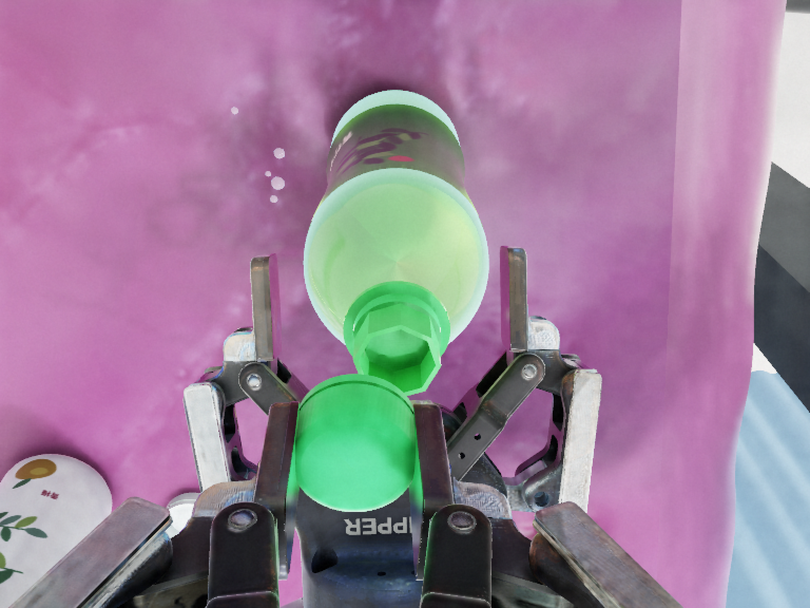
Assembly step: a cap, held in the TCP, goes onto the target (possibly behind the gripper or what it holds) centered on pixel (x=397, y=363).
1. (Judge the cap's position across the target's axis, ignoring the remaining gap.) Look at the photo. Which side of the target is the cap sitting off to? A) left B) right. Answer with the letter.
A
